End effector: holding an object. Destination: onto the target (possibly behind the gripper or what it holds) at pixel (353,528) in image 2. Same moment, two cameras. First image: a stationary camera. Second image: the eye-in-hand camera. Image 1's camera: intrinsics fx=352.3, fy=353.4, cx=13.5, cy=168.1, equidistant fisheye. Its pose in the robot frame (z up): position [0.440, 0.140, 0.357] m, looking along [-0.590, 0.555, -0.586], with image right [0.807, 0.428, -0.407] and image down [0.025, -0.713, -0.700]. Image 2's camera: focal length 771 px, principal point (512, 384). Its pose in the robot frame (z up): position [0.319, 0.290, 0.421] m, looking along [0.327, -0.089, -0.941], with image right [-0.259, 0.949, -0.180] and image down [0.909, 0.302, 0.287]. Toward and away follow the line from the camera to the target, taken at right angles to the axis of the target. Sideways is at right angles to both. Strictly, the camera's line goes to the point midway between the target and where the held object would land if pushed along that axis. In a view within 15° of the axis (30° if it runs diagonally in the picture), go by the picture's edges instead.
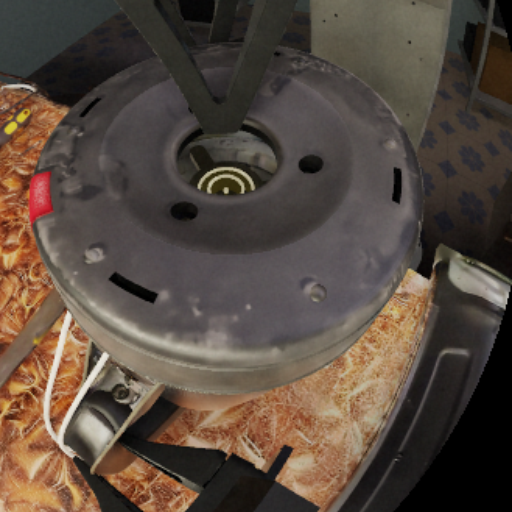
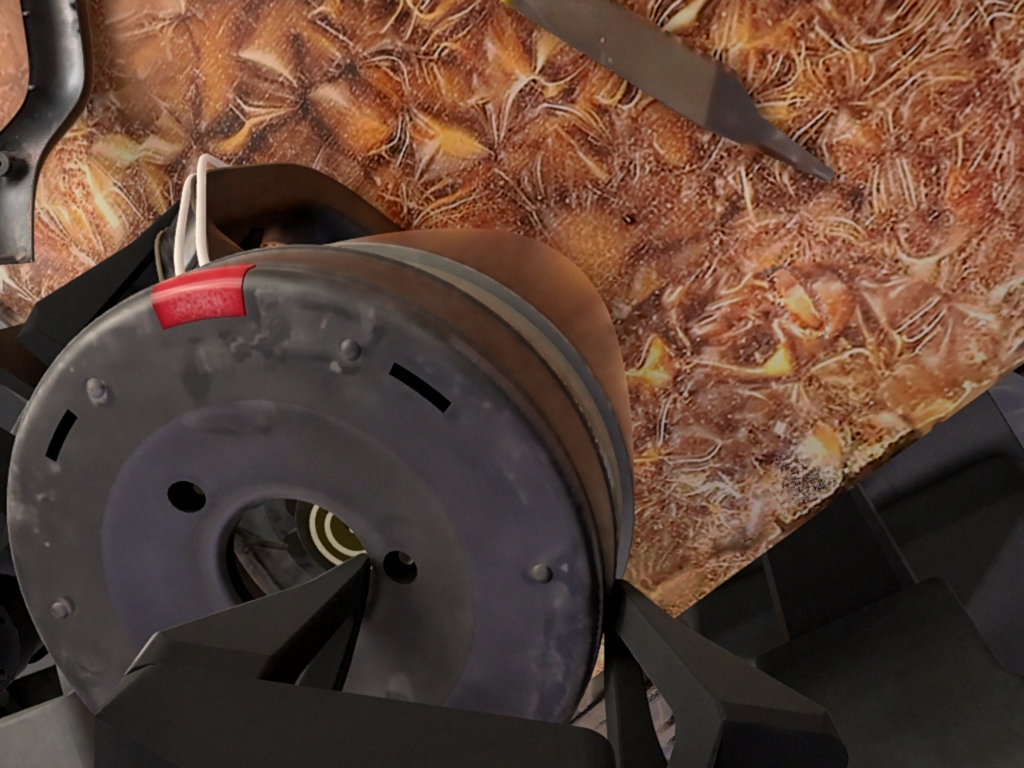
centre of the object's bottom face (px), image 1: (227, 193)
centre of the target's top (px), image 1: (225, 190)
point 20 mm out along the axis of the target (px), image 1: (225, 154)
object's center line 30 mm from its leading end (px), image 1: (226, 135)
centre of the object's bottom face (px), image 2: (332, 530)
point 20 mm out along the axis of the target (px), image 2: (323, 565)
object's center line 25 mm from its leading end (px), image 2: (291, 578)
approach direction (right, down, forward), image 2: [0.18, -0.29, 0.94]
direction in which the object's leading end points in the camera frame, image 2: [0.17, -0.28, 0.94]
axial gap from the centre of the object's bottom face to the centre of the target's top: 3 mm
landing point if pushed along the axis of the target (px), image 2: (336, 525)
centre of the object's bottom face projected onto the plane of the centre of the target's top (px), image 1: (226, 199)
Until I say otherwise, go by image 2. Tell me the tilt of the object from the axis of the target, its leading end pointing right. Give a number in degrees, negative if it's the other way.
0
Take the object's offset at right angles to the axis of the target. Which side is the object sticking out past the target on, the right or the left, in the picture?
left
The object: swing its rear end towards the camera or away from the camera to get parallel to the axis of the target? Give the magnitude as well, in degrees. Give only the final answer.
0 deg
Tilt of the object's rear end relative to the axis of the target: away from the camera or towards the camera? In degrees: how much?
0 deg
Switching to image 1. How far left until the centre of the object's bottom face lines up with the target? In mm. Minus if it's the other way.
1
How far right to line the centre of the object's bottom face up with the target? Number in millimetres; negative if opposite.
-1
